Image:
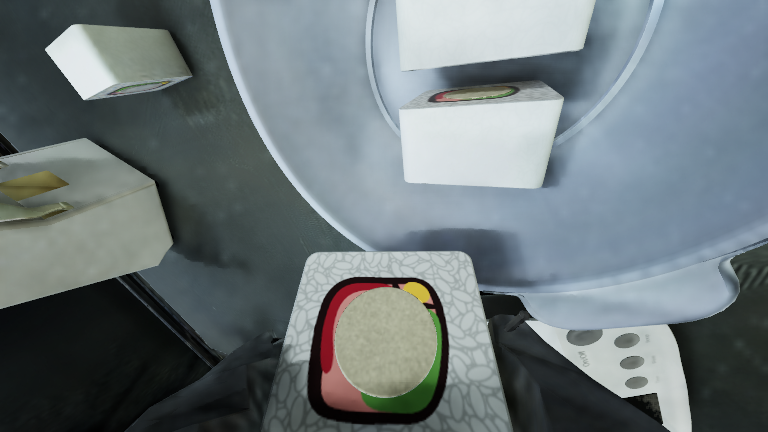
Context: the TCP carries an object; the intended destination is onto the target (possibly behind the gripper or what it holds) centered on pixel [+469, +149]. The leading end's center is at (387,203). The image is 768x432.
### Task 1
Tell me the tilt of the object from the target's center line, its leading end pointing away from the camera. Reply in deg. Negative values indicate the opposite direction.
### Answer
-6
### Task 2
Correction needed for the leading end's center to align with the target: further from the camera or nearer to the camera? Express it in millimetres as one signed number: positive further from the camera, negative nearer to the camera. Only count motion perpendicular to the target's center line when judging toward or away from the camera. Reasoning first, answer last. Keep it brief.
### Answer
Leading end at (387,203), target at (469,149)
Gap along the axis ≈ 10.6 mm
Pushed straight on, it lands at (399,186)
Its miss has a component of 64.3 px further from the camera
Scale that way ≈ 3.26 px/mm
Offset = 64.3 / 3.26 = 19.7 mm
Answer: -19.7
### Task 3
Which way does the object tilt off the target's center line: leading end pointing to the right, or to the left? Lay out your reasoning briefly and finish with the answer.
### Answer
Leading end at (387,203)
30 mm back along its center line: (384,310)
If it were straight, that would be at (332,284)
The difference has a component of 57.5 px to the right
At about 5.24 px/mm, that's 57.5 / 5.24 = 11.0 mm
Its tail end leans asin(11.0 / 30) = 22° that way, so its leading end points to the left
Answer: left
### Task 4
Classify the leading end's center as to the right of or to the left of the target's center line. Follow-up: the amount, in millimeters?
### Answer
12.8 mm left
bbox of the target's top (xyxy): [399, 97, 564, 190]
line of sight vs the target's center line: 19°
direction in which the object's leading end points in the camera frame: [0.03, -0.74, 0.67]
